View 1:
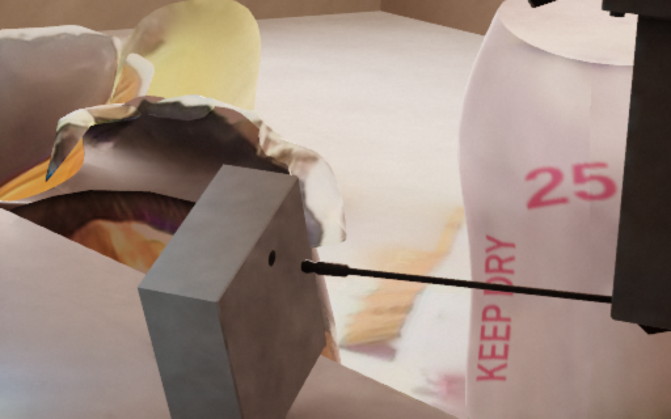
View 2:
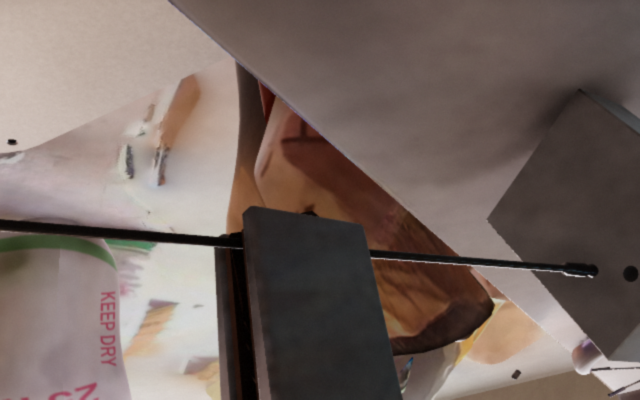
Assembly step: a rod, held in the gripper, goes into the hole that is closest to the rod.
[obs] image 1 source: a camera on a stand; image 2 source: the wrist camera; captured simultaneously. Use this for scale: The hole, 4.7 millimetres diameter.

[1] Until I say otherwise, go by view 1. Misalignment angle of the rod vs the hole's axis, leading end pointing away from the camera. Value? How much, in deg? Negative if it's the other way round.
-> 0

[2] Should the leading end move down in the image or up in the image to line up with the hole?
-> up

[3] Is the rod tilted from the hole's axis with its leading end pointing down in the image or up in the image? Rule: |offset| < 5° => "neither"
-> neither

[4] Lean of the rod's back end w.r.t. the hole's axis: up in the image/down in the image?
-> up

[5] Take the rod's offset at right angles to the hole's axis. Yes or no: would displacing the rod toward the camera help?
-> Yes

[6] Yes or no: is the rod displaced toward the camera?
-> No
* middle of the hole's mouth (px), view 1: (272, 258)
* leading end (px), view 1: (301, 266)
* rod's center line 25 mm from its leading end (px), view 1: (385, 275)
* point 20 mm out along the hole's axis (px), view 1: (338, 270)
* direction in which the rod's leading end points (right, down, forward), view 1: [-0.93, -0.09, 0.36]
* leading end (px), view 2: (594, 270)
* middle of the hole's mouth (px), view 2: (630, 273)
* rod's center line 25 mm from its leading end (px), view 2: (538, 266)
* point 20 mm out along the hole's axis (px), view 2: (587, 266)
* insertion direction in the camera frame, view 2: [0.82, 0.16, 0.55]
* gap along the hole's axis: 6.2 mm
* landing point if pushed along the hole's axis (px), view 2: (607, 273)
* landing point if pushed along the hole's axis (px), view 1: (281, 262)
